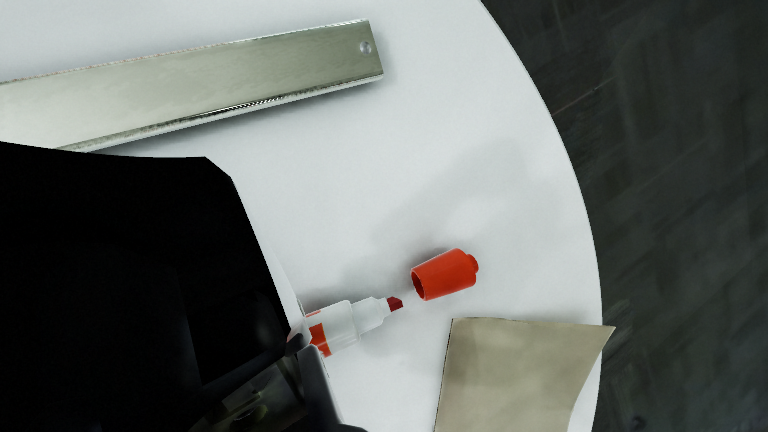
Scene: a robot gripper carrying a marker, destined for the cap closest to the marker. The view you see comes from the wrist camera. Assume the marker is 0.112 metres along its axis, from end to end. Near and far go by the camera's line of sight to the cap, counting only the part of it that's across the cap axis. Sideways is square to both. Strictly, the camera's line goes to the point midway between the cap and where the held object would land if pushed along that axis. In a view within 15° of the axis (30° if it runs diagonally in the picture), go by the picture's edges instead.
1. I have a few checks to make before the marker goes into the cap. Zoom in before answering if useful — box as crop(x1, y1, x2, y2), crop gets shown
crop(320, 230, 480, 390)
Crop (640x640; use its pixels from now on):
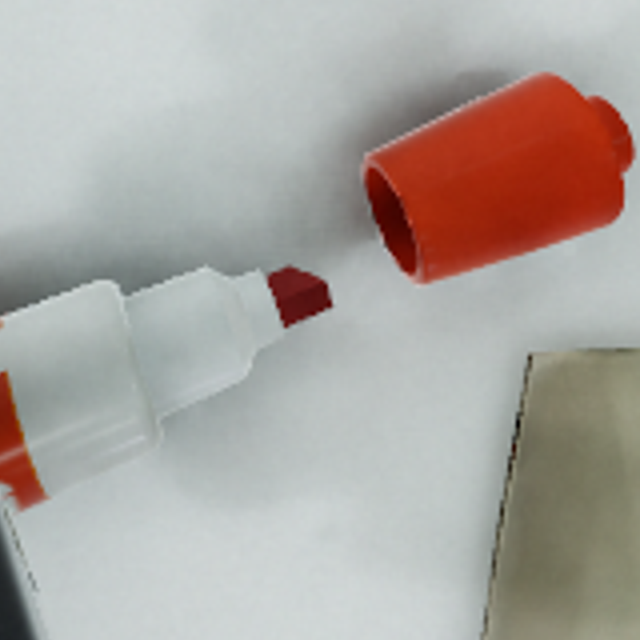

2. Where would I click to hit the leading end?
(324, 286)

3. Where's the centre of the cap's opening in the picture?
(390, 219)

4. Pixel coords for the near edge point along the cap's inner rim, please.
(405, 212)

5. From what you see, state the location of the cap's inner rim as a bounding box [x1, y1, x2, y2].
[365, 166, 418, 274]

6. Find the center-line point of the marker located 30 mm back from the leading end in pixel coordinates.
(37, 406)

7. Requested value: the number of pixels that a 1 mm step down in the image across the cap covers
9.7

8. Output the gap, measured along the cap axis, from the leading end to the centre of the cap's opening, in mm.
9.9 mm

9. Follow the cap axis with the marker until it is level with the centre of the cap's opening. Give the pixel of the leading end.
(410, 250)
